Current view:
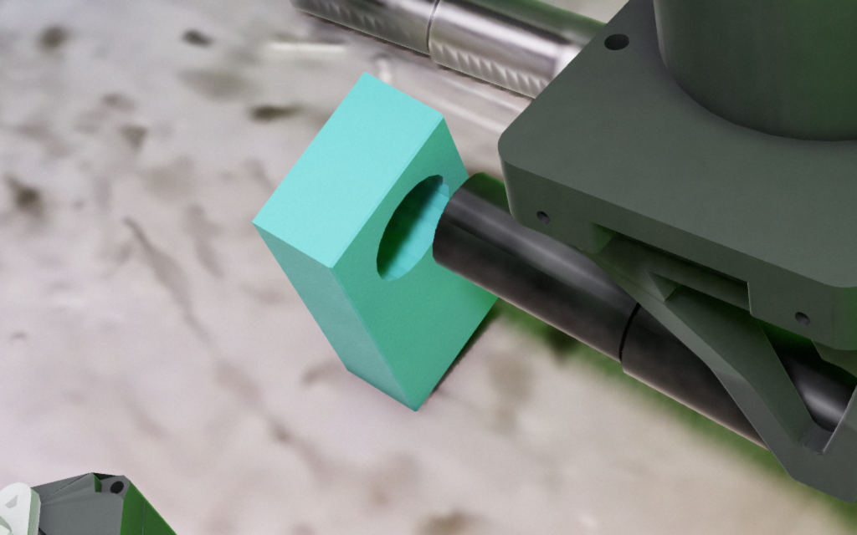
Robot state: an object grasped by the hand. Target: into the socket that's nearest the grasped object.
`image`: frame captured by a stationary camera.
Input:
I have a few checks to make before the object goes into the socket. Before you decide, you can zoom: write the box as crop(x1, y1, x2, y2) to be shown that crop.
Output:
crop(250, 0, 750, 500)
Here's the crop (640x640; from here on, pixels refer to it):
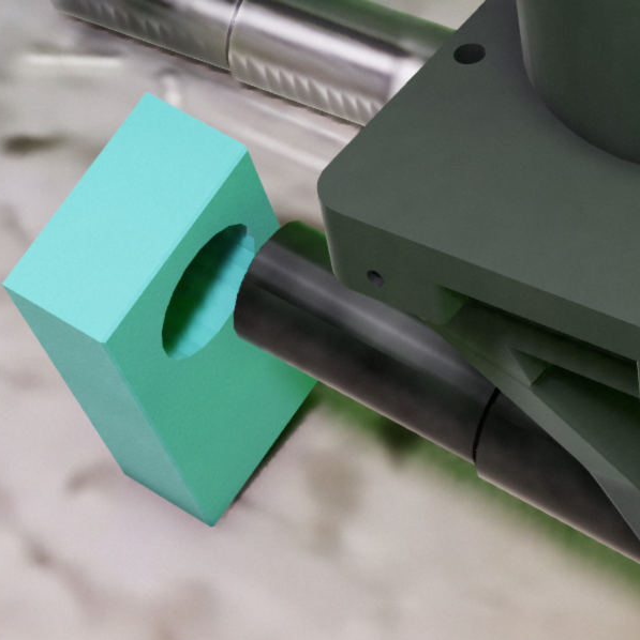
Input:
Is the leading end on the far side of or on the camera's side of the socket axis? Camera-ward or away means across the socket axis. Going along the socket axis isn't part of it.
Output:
Camera's side
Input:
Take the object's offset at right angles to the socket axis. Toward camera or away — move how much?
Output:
2 mm away from the camera.
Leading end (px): (268, 278)
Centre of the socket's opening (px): (208, 292)
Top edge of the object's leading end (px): (299, 219)
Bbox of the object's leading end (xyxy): [229, 219, 306, 337]
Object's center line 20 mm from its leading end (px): (373, 333)
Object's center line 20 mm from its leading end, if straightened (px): (371, 336)
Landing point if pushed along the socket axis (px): (223, 253)
